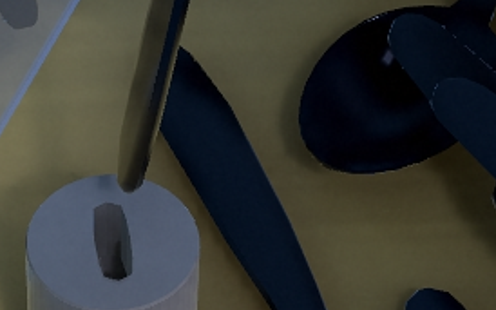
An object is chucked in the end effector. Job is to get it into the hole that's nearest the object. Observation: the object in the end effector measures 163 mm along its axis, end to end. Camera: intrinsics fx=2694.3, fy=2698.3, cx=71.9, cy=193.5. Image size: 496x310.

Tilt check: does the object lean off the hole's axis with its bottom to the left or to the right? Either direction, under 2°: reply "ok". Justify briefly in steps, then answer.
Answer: Bottom at (126, 181)
30 mm back along its center line: (158, 43)
If it were straight, that would be at (127, 50)
The difference has a component of 31.1 px to the right
At about 6.92 px/mm, that's 31.1 / 6.92 = 4.5 mm
Its back end leans asin(4.5 / 30) = 9° that way, so its bottom points to the left
Answer: left
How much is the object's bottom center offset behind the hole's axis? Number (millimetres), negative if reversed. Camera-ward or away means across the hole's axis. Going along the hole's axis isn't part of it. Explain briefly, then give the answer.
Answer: Bottom at (126, 181), hole at (112, 240)
Gap along the axis ≈ 13.9 mm
Pushed straight in, it lands at (125, 237)
Its miss has a component of 3.6 px away from the viewer
Scale that way ≈ 5.05 px/mm
Offset = 3.6 / 5.05 = 0.7 mm
Answer: 0.7
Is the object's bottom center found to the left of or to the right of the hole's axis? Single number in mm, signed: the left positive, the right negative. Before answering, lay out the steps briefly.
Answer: Bottom at (126, 181), hole at (112, 240)
Gap along the axis ≈ 13.9 mm
Pushed straight in, it lands at (125, 237)
Its miss has a component of 12.9 px to the right
Scale that way ≈ 6.38 px/mm
Offset = 12.9 / 6.38 = 2.0 mm
Answer: -2.0
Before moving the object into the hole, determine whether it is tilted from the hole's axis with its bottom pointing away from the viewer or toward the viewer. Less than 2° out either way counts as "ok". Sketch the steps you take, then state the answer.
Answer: Bottom at (126, 181)
30 mm back along its center line: (158, 43)
If it were straight, that would be at (127, 50)
The difference has a component of 9.3 px away from the viewer
At about 5.17 px/mm, that's 9.3 / 5.17 = 1.8 mm
Its back end leans asin(1.8 / 30) = 3° that way, so its bottom points toward the viewer
Answer: toward
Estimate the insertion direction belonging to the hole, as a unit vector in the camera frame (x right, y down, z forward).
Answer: [0.01, 0.63, 0.78]
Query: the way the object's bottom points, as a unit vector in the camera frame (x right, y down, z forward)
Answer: [-0.14, 0.66, 0.73]
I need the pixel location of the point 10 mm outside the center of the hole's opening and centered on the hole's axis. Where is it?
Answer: (112, 201)
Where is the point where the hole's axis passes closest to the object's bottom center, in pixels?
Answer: (112, 185)
